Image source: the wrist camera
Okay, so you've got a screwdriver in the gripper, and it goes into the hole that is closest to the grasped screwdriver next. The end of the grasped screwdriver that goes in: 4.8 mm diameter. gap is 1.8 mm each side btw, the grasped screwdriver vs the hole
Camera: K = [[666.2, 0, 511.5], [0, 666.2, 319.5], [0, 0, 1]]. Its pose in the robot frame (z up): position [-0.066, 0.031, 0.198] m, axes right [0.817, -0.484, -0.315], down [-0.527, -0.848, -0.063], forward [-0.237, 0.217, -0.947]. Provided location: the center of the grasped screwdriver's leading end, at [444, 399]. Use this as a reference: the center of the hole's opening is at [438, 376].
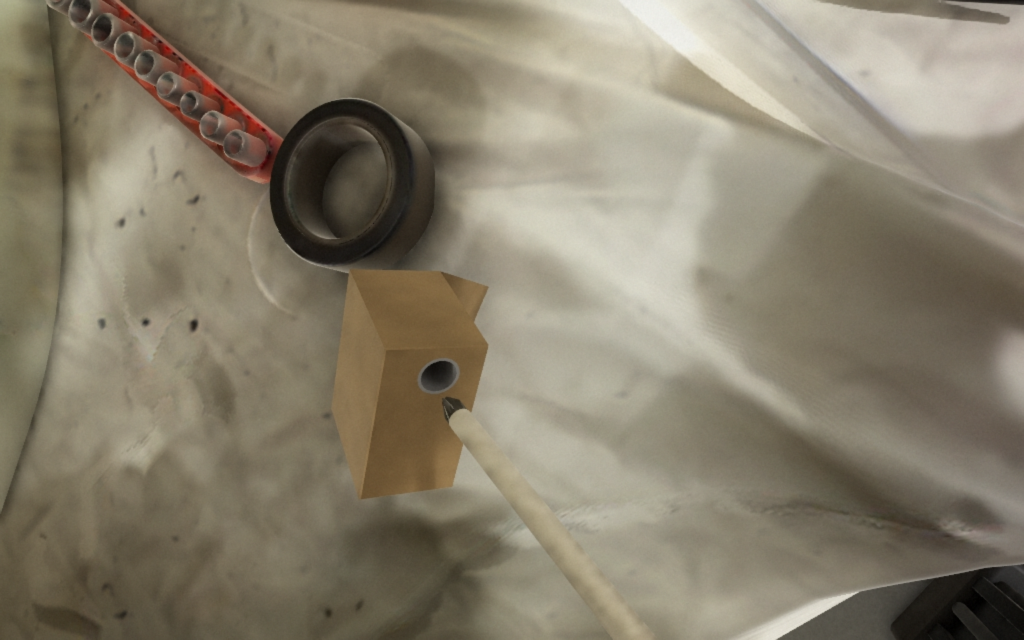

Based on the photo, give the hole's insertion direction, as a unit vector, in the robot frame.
[-0.22, 0.80, -0.56]
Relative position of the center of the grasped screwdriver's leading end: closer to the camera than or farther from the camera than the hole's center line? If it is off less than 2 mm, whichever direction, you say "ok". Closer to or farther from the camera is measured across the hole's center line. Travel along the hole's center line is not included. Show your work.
Leading end at [444, 399], hole at [438, 376]
Gap along the axis ≈ 13.2 mm
Pushed straight in, it lands at [425, 362]
Its miss has a component of 18.7 px closer to the camera
Scale that way ≈ 3.41 px/mm
Offset = 18.7 / 3.41 = 5.5 mm
Answer: closer
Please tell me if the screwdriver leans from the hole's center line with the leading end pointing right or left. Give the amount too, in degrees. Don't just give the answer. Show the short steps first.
Leading end at [444, 399]
50 mm back along its center line: [589, 582]
If it were straight, that would be at [552, 610]
The difference has a component of 46.0 px right
At about 6.82 px/mm, that's 46.0 / 6.82 = 6.7 mm
Its rear end leans asin(6.7 / 50) = 8° that way, so its leading end points left
Answer: left, 8°
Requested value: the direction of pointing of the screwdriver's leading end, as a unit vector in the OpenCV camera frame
[-0.51, -0.46, 0.73]
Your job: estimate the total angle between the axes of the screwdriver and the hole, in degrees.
8°
